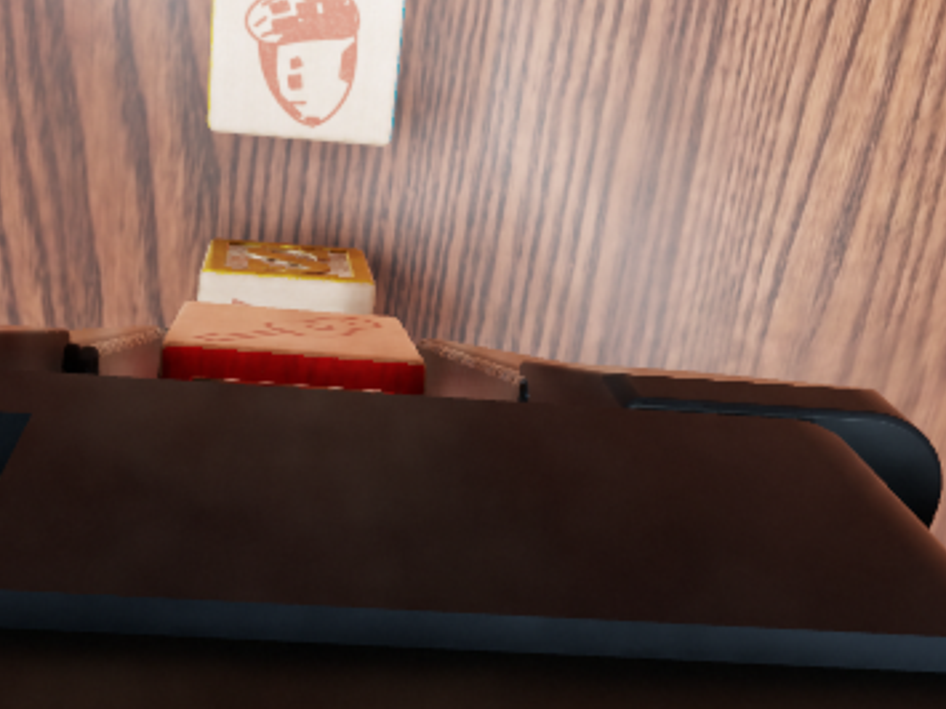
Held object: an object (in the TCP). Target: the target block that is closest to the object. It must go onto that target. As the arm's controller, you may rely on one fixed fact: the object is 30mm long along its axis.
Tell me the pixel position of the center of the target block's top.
(282, 361)
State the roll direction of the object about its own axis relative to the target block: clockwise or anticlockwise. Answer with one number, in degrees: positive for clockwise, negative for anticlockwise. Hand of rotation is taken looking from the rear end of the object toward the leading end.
1
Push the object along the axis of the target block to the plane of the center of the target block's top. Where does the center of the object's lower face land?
(283, 341)
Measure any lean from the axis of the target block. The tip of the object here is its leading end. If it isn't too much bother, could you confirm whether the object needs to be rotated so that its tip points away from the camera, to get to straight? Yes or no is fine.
No
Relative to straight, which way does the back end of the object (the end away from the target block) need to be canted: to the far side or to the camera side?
Far side
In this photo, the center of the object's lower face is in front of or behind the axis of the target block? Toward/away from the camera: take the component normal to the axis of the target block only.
In front
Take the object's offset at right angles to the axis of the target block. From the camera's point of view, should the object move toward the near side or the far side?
Toward the far side.
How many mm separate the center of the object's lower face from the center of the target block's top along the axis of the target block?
36 mm
